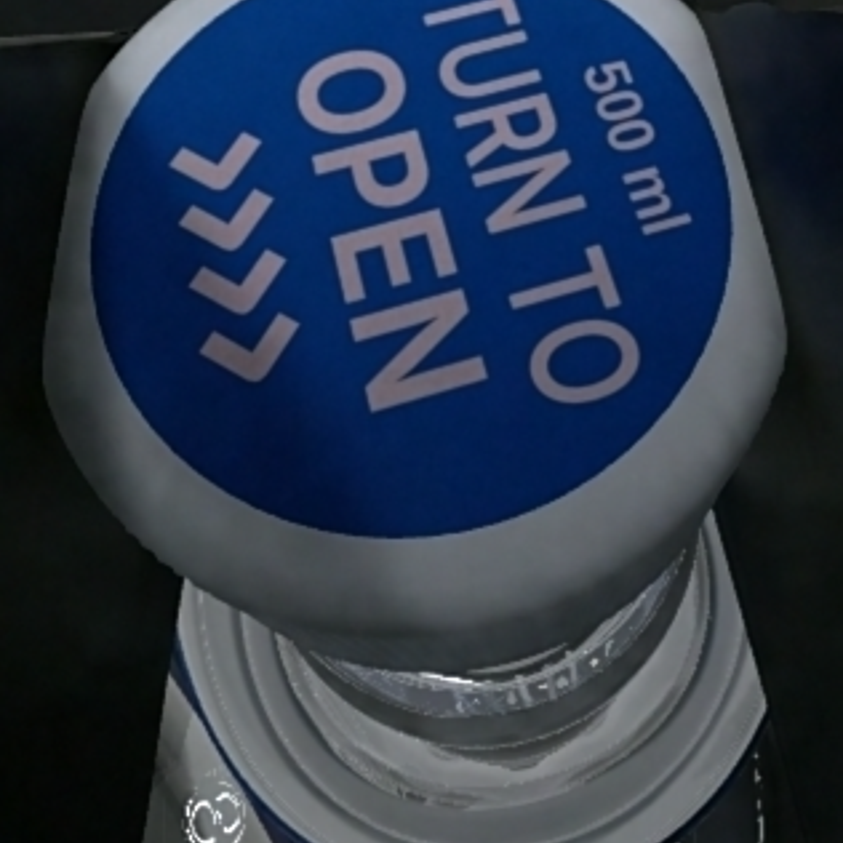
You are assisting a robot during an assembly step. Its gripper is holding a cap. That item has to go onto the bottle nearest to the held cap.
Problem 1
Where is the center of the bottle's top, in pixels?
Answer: (470, 454)

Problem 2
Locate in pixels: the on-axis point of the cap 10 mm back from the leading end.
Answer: (426, 264)

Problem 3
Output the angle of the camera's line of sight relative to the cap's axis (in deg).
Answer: 18

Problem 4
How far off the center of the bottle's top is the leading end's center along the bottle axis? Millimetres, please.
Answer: Hard to tell from nearly end-on: roughly 5 to 16 mm. A side view would help.

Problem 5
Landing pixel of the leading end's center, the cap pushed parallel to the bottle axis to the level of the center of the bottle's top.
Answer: (451, 378)

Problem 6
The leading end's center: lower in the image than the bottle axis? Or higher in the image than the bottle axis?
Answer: higher

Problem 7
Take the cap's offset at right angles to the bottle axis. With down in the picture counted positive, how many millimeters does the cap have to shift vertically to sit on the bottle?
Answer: 4.4 mm

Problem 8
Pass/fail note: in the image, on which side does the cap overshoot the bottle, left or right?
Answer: Left

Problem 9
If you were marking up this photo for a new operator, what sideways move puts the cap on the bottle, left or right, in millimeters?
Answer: Right, 1.2 mm

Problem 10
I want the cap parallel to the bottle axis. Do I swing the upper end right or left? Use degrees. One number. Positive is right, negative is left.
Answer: 1

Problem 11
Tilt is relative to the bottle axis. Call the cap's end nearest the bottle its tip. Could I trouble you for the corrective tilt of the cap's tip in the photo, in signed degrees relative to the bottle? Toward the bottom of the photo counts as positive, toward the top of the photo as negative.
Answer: -3°

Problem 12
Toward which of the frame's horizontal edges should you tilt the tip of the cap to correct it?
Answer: Toward the top edge
